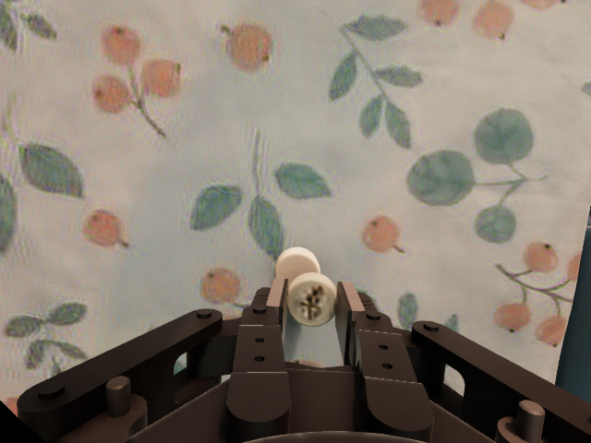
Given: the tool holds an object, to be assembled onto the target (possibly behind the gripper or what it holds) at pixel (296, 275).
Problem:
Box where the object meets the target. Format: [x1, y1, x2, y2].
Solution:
[240, 190, 370, 320]
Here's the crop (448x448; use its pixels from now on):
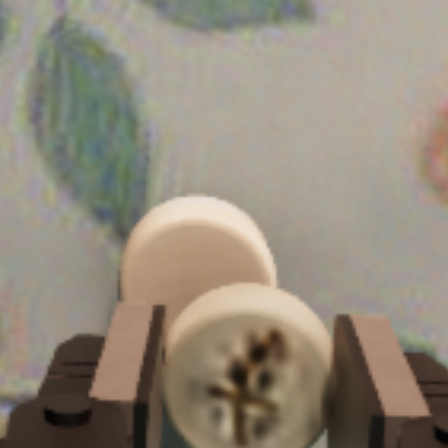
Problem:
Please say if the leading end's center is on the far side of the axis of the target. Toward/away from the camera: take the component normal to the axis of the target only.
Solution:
Yes
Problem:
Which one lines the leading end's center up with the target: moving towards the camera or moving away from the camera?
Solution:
Towards
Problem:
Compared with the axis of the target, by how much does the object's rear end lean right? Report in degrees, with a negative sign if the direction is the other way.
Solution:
1.2
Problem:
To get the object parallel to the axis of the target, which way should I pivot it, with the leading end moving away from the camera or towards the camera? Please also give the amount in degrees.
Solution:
2.7° away
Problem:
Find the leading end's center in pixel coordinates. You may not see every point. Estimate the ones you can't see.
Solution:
[247, 362]
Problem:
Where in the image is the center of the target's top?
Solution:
[195, 293]
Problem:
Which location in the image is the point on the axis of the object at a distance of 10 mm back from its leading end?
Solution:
[248, 390]
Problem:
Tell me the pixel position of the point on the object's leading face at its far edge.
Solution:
[239, 441]
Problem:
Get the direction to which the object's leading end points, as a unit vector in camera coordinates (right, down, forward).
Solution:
[0.04, -0.17, 0.98]
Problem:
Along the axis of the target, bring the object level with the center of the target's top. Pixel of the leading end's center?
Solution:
[248, 331]
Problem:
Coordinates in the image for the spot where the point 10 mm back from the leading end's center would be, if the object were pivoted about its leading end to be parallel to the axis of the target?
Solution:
[247, 387]
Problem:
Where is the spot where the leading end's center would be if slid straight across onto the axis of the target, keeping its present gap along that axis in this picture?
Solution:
[190, 321]
